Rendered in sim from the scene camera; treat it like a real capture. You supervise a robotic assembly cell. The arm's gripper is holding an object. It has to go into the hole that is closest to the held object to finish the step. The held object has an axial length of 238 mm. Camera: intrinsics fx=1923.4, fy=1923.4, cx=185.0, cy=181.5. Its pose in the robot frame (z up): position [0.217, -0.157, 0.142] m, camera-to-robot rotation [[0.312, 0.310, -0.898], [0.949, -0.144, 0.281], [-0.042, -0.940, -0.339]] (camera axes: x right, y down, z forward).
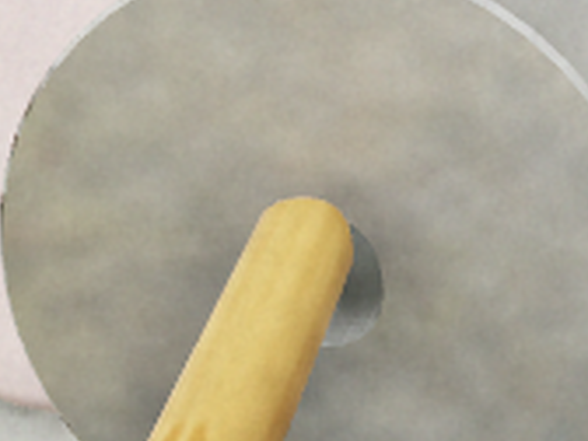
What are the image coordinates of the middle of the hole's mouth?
[312, 281]

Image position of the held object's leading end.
[309, 232]

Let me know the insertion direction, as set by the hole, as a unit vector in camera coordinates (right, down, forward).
[0.30, -0.34, 0.89]

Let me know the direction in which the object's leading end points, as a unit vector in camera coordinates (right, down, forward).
[0.28, -0.50, 0.82]

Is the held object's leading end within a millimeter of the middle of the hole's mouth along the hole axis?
Yes

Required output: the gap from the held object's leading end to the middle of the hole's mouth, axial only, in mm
0.5 mm

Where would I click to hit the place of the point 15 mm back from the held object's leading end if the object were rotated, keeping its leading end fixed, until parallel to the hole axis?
[253, 317]

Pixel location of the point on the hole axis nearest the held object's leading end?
[310, 284]

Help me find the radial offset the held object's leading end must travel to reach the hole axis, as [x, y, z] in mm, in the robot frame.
[0.0, 0.0, -3.9]

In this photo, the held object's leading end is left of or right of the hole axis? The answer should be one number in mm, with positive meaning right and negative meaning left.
-0.2

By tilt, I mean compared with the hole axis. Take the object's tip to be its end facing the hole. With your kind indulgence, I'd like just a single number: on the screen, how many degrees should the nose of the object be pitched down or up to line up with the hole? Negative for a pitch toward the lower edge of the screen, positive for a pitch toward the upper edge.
-10°

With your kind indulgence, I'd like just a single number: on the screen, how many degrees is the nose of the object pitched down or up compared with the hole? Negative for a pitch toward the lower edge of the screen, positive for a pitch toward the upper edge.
+10°

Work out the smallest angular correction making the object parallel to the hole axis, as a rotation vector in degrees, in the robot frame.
[-6, -8, 0]

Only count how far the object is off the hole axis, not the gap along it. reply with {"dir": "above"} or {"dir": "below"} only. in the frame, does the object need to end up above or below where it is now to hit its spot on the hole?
{"dir": "below"}

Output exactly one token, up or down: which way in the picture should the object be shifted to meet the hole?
down

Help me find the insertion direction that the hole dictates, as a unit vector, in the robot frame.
[-0.81, 0.58, 0.00]

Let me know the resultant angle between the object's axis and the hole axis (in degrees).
10 deg
